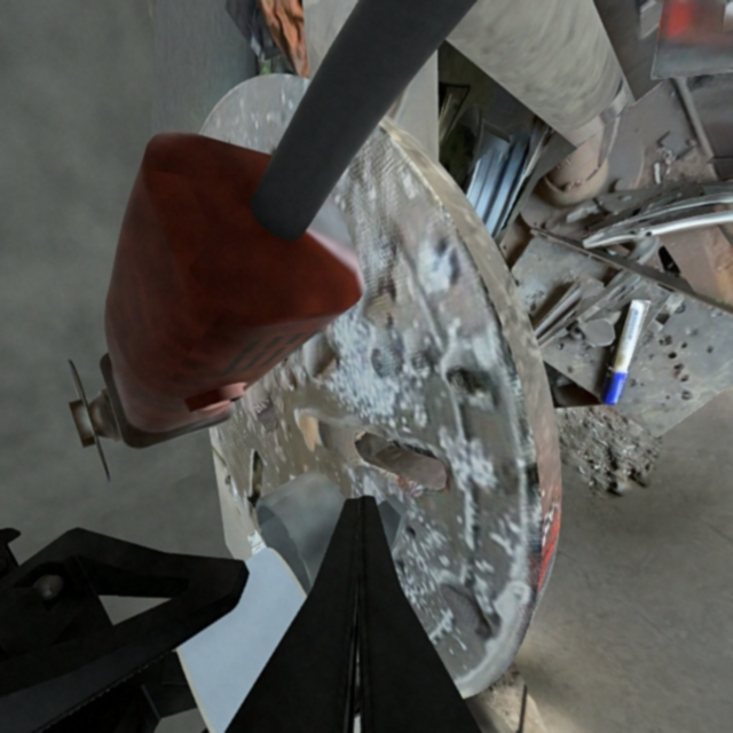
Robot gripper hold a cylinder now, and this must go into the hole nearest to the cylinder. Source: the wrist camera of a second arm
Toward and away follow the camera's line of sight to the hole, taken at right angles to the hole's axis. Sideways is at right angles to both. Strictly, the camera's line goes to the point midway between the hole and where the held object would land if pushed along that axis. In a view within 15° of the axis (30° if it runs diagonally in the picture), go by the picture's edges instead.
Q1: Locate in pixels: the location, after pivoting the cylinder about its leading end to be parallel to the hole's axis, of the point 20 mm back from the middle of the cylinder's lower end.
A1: [235, 638]
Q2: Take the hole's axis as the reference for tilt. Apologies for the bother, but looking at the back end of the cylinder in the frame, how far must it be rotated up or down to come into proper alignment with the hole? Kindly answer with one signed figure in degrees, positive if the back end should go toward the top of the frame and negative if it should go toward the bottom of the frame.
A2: +3°
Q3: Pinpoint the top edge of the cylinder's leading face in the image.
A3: [267, 545]
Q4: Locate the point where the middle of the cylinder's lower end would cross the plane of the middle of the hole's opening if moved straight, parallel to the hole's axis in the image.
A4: [296, 586]
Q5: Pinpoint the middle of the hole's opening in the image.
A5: [280, 550]
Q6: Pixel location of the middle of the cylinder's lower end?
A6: [292, 590]
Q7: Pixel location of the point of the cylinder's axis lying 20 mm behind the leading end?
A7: [236, 641]
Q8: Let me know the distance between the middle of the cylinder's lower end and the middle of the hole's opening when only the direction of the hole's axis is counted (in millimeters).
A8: 1.6 mm
